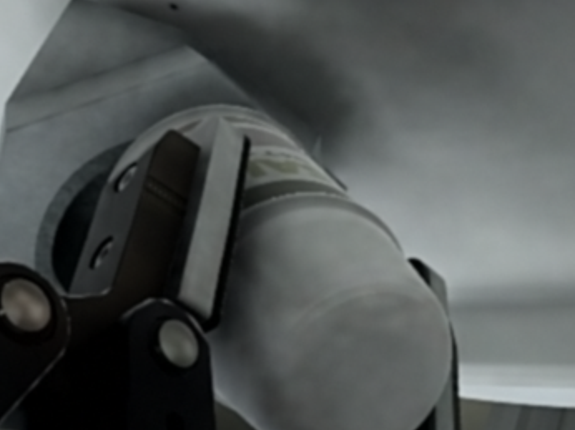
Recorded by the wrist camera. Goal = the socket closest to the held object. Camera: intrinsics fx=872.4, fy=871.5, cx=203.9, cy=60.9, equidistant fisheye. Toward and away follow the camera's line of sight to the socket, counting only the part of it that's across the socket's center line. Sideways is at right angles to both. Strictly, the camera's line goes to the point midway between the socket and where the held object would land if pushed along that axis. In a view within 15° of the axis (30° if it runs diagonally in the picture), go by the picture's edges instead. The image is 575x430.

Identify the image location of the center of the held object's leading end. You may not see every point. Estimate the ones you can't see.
(212,216)

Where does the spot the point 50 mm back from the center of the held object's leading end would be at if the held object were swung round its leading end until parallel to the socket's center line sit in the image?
(290,325)

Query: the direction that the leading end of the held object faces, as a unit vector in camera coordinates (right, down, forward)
[-0.27, -0.14, 0.95]

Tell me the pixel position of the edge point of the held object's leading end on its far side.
(260,301)

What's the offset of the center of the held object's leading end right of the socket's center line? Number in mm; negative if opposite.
13.1

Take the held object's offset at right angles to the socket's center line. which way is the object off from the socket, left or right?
right

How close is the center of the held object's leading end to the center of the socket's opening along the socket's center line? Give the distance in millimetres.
5.4 mm

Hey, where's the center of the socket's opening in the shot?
(163,258)

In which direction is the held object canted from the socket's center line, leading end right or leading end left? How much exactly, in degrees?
Left, 3°

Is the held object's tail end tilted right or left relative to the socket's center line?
Right

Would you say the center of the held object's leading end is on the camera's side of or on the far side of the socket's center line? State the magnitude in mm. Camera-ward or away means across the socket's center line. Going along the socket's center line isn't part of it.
Camera's side, 5.2 mm

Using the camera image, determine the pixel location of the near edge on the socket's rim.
(108,167)

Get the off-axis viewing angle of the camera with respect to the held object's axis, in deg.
25°
